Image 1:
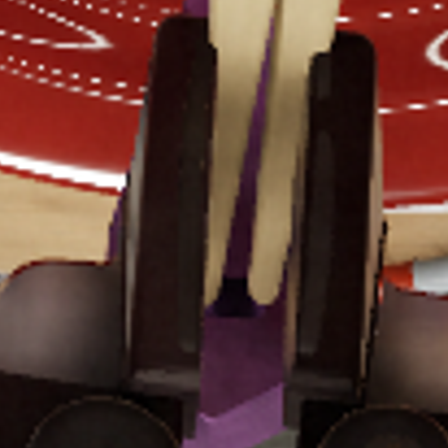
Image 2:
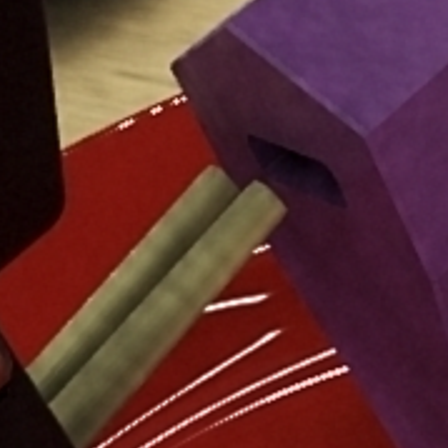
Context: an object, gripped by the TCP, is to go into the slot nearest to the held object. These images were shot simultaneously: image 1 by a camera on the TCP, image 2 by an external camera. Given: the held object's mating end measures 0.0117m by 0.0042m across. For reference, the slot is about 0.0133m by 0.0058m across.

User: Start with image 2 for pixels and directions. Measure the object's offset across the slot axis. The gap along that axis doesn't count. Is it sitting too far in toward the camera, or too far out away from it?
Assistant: Too far out away from it
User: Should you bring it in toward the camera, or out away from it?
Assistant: In toward the camera
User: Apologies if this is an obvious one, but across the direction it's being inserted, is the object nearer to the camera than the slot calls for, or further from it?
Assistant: further
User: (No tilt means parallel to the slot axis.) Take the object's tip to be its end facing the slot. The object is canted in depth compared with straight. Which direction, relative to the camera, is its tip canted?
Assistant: Toward the camera
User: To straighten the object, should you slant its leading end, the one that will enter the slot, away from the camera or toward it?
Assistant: away
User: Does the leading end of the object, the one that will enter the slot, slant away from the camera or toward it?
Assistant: toward
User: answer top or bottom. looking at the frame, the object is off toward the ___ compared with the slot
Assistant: top
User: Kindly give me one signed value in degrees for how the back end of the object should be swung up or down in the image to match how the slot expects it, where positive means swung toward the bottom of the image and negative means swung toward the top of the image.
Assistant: -8°
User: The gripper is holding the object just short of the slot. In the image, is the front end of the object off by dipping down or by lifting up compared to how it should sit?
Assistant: up
